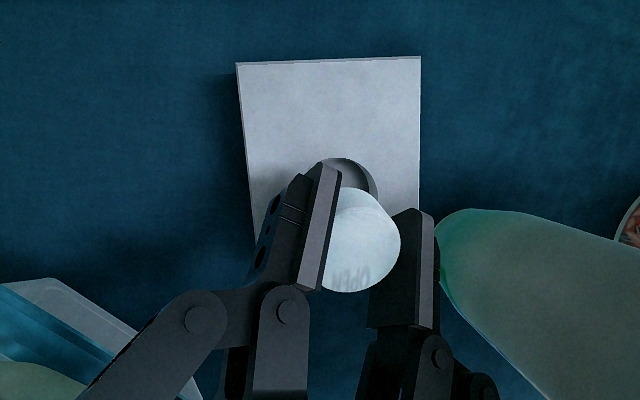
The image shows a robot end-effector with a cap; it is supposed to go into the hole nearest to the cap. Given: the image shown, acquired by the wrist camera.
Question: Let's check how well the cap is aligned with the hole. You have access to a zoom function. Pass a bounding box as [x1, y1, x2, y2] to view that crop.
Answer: [230, 130, 440, 340]
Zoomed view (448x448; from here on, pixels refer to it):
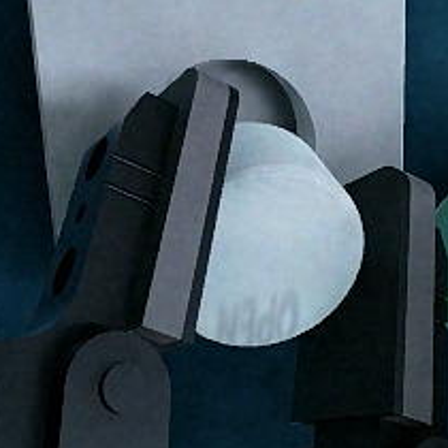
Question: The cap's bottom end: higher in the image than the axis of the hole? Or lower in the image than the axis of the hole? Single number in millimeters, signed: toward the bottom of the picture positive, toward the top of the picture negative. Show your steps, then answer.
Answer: Leading end at (237, 209), hole at (225, 154)
Gap along the axis ≈ 12.2 mm
Pushed straight in, it lands at (220, 188)
Its miss has a component of 33.4 px toward the bottom of the picture
Scale that way ≈ 5.47 px/mm
Offset = 33.4 / 5.47 = 6.1 mm
=> 6.1
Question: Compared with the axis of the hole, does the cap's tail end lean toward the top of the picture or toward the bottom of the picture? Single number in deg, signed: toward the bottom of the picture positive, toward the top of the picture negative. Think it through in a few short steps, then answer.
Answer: Leading end at (237, 209)
10 mm back along its center line: (255, 241)
If it were straight, that would be at (255, 231)
The difference has a component of 10.2 px toward the bottom of the picture
At about 6.3 px/mm, that's 10.2 / 6.3 = 1.6 mm
Its tail end leans asin(1.6 / 10) = 9° that way, so its leading end points toward the top of the picture
=> 9
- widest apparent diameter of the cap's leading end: 189 px
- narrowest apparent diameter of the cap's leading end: 161 px
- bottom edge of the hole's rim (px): (224, 244)
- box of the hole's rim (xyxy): [130, 59, 315, 244]
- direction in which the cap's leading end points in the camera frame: [-0.20, -0.39, 0.90]
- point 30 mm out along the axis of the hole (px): (278, 208)
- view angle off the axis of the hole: 20°
